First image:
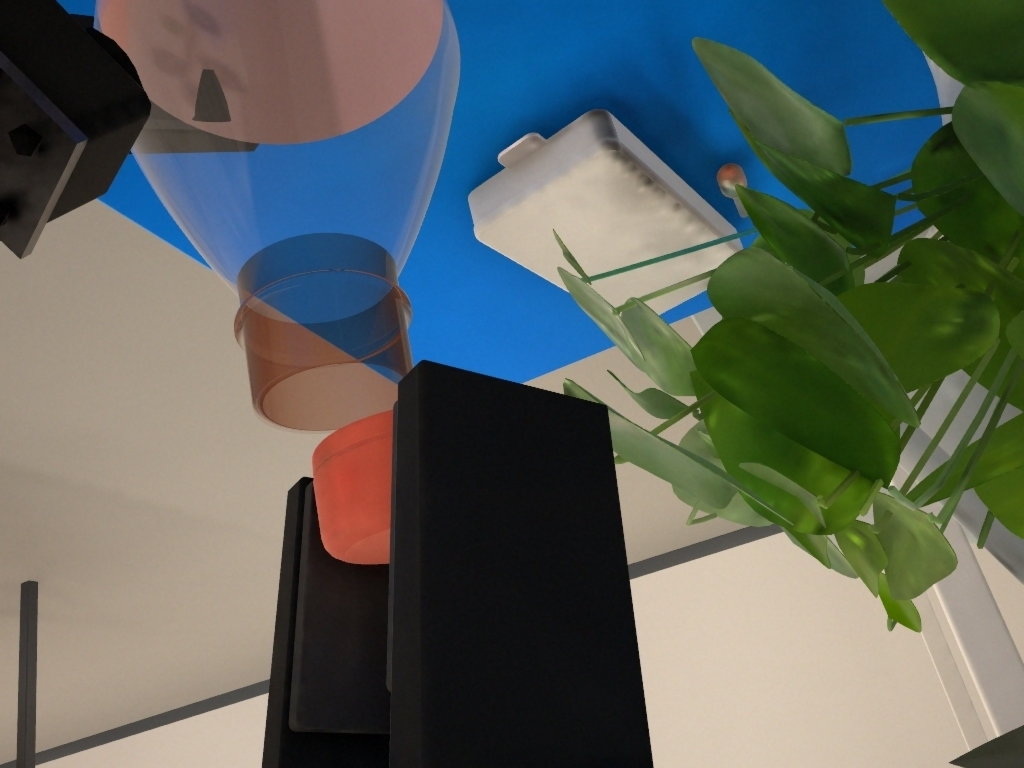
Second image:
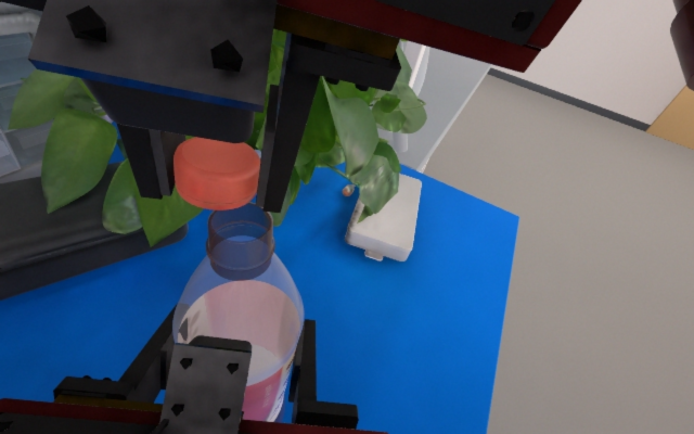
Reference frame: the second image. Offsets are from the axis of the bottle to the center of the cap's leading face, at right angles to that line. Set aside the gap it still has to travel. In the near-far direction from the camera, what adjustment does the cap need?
Move it nearer the camera.
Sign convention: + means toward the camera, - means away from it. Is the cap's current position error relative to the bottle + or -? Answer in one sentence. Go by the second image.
The error is -.
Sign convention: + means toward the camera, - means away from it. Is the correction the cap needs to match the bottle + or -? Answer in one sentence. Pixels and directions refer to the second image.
The correction is +.
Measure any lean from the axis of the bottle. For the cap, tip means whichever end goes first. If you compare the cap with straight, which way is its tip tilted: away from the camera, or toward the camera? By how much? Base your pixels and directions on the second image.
Toward the camera, 2 degrees
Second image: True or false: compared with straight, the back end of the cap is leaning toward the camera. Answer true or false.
false
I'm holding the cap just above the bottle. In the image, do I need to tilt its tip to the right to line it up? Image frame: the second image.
Yes
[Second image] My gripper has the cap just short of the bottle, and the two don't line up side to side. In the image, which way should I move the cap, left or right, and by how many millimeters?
Right, 8.3 mm
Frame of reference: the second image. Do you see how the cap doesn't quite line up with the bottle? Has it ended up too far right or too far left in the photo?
It's ended up too far left.
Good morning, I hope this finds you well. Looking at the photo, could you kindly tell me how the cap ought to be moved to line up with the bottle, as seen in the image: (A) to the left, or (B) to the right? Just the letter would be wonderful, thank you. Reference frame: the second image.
B
